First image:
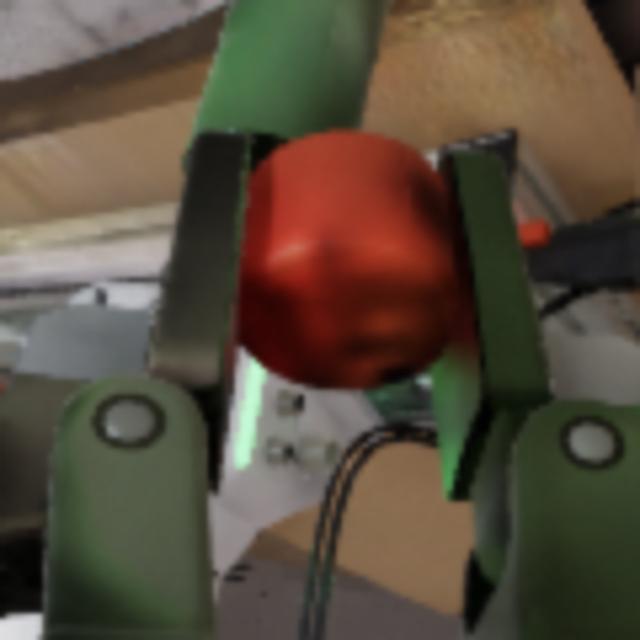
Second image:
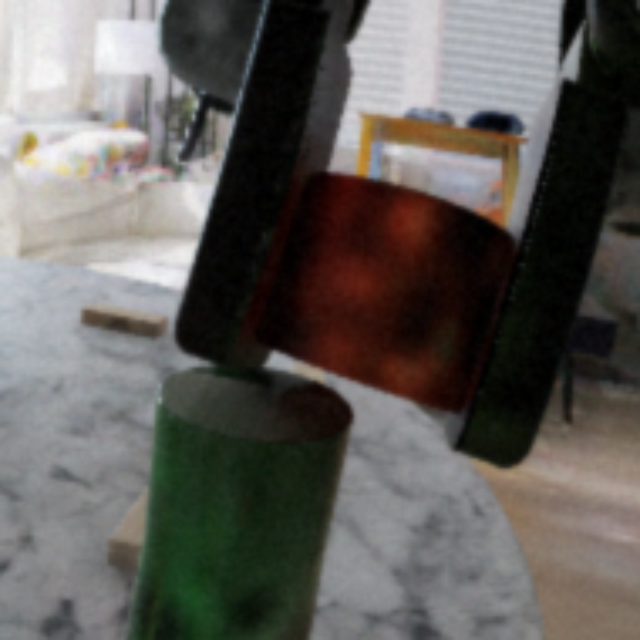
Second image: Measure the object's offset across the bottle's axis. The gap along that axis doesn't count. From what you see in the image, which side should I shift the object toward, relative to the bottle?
The left
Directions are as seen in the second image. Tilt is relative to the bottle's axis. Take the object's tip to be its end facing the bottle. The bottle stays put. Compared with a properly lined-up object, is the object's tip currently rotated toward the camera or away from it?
The tip is rotated 15° toward the camera.
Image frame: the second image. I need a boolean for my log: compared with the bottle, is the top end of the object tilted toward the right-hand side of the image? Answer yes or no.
yes
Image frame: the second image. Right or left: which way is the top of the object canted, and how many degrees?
Right, 10 degrees
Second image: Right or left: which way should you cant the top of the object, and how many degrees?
Left, 10 degrees
